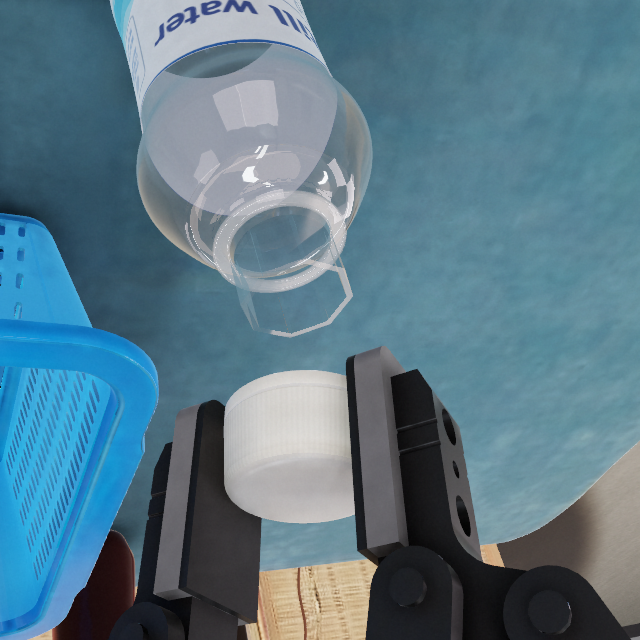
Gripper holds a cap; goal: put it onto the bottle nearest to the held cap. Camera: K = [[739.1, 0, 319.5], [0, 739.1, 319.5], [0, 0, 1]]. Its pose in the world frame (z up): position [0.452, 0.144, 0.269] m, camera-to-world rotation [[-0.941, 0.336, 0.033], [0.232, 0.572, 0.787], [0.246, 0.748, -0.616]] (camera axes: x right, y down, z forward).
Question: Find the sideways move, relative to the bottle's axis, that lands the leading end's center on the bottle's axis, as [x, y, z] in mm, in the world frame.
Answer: [-5.3, 1.1, 0.0]

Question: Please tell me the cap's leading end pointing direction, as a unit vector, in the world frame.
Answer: [-0.22, 0.03, -0.97]

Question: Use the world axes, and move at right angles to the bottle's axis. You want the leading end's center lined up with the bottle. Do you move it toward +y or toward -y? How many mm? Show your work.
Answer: Move to the right ≈ 5.3 mm, along [-1.00, 0.09, 0.00]
Move away from the viewer ≈ 0.6 mm, along [0.09, 1.00, 0.00]
y: 5.3 × 0.09 + 0.6 × 1.0 = 1.1 mm
Answer: 1.1 mm +y

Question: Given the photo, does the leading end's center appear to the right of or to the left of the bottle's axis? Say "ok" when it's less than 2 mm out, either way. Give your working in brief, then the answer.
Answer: Leading end at (304, 413), bottle at (298, 300)
Gap along the axis ≈ 28.4 mm
Pushed straight on, it lands at (274, 305)
Its miss has a component of 24.4 px to the left
Scale that way ≈ 4.57 px/mm
Offset = 24.4 / 4.57 = 5.3 mm
Answer: Left

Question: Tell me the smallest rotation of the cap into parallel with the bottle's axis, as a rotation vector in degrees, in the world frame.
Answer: [-2, -13, 0]

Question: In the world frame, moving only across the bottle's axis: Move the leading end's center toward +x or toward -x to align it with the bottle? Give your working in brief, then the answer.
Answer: Move to the right ≈ 5.3 mm, along [-1.00, 0.09, 0.00]
Move away from the viewer ≈ 0.6 mm, along [0.09, 1.00, 0.00]
x: 5.3 × -1.0 + 0.6 × 0.09 = -5.2 mm
Answer: -x

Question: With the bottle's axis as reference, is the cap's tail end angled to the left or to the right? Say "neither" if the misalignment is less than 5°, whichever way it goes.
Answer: Left

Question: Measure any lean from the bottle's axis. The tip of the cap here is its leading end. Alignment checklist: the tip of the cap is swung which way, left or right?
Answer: right

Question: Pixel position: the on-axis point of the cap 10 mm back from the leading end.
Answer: (305, 459)

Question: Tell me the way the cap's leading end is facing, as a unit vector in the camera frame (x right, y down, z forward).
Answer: [-0.02, -0.79, 0.62]

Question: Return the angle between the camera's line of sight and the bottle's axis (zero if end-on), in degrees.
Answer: 50

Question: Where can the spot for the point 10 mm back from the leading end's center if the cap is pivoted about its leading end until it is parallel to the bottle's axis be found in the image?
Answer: (317, 457)
